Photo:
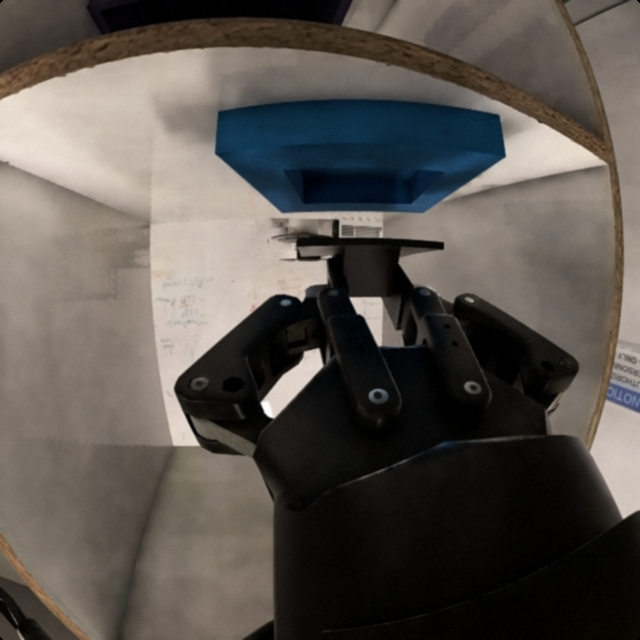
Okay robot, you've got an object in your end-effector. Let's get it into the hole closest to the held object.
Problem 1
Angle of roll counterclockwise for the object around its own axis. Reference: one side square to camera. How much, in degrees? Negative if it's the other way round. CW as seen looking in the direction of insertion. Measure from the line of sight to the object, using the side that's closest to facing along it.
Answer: -10
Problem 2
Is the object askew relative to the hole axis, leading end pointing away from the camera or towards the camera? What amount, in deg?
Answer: 1 degree away
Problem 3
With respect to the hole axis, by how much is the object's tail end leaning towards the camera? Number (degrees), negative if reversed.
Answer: 1
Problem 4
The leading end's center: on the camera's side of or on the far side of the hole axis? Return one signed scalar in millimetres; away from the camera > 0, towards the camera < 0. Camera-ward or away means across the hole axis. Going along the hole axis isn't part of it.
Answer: 9.3
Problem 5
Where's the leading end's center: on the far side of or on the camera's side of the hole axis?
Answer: far side
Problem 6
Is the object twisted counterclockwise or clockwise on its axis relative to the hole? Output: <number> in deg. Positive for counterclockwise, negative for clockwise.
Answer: -6
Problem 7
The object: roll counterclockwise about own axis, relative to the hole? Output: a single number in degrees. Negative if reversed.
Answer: -6
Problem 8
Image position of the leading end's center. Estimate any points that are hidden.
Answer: [361, 244]
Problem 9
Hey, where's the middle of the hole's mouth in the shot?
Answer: [360, 188]
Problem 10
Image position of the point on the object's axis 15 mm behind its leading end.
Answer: [361, 272]
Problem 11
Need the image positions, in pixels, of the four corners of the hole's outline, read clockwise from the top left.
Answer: [282, 169], [445, 171], [410, 204], [303, 203]
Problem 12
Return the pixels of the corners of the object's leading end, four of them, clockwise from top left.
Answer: [296, 236], [444, 239], [401, 250], [300, 249]
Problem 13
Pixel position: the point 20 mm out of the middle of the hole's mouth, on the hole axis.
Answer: [361, 226]
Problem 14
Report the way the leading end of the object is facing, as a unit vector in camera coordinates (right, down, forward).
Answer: [-0.01, -0.99, -0.14]
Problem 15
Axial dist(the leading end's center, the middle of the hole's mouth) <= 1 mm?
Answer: no
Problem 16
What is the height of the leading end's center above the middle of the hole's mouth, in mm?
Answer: 28.2
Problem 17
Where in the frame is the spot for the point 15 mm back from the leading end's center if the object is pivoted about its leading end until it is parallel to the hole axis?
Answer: [361, 272]
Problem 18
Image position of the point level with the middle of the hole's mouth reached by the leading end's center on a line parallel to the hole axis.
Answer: [360, 193]
